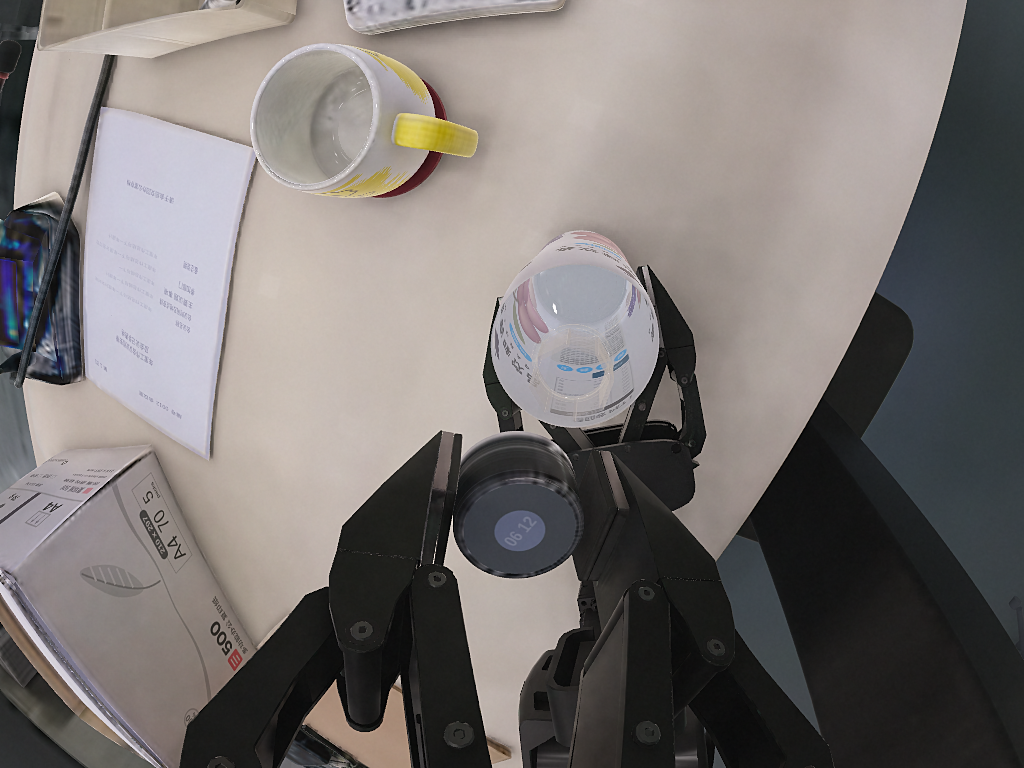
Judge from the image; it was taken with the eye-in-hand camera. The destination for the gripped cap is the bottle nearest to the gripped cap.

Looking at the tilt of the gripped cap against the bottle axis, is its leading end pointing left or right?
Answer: left
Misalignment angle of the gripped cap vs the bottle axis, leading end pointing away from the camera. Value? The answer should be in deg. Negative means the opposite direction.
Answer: 5
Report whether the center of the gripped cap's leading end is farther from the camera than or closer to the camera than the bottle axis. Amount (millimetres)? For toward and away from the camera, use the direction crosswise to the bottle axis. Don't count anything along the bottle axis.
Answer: farther, 16.3 mm
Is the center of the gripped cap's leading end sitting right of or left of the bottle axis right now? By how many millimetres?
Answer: left, 10.0 mm
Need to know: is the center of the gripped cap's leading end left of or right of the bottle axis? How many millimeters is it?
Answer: left, 10.0 mm
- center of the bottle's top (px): [571, 383]
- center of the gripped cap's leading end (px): [513, 486]
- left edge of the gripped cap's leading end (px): [452, 479]
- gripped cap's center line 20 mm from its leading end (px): [520, 531]
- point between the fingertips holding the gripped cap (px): [517, 482]
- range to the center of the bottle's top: 15.7 cm
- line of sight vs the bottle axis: 22 deg
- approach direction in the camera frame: [0.15, -0.38, 0.91]
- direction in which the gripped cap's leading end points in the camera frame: [-0.07, -0.33, 0.94]
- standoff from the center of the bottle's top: 36.1 mm
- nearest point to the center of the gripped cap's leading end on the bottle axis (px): [564, 439]
